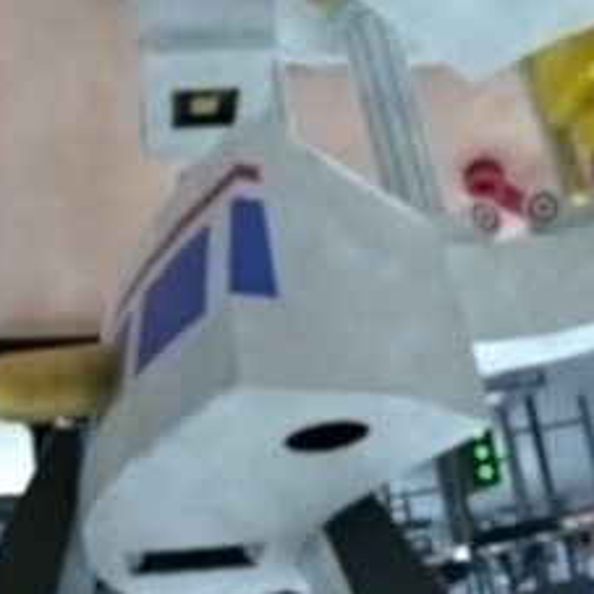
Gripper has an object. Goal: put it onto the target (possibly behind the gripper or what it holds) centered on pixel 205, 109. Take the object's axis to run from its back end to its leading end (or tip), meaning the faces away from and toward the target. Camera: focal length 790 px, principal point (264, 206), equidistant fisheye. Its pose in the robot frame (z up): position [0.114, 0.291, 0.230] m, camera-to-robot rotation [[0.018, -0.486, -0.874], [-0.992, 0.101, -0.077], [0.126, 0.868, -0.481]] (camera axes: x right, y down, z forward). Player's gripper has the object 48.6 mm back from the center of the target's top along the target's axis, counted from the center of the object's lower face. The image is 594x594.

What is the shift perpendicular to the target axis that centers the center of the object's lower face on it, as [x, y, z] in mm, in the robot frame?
[1.9, -0.1, 0.0]
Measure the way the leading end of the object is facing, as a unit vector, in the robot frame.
[-0.16, -0.01, -0.99]
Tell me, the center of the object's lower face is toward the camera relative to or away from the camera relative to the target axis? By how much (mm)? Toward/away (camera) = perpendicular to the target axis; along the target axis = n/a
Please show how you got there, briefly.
Leading end at (234, 378), target at (205, 109)
Gap along the axis ≈ 48.6 mm
Pushed straight on, it lands at (204, 115)
Its miss has a component of 6.3 px away from the camera
Scale that way ≈ 3.3 px/mm
Offset = 6.3 / 3.3 = 1.9 mm
So: 1.9 mm away
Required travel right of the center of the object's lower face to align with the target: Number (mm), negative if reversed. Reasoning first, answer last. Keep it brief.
Leading end at (234, 378), target at (205, 109)
Gap along the axis ≈ 48.6 mm
Pushed straight on, it lands at (204, 115)
Its miss has a component of 1.0 px left
Scale that way ≈ 5.62 px/mm
Offset = 1.0 / 5.62 = 0.2 mm
So: 0.2
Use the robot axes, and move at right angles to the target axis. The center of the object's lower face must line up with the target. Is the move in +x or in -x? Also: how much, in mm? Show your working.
Move right ≈ 0.2 mm, along [0.02, -1.00, 0.00]
Move away from the camera ≈ -1.9 mm, along [-1.00, -0.02, 0.00]
x: 0.2 × 0.02 + -1.9 × -1.0 = 1.9 mm
So: 1.9 mm +x
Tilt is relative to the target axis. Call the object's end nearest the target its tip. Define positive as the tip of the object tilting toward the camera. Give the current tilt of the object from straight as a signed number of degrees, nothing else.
-9
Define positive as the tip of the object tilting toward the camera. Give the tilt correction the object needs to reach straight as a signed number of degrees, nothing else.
9
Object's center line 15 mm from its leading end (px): (244, 471)
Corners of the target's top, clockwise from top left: (137, 52), (278, 46), (260, 156), (144, 163)
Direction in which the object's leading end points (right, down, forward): [-0.12, -0.78, 0.62]
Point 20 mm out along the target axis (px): (215, 207)
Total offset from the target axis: 1.9 mm
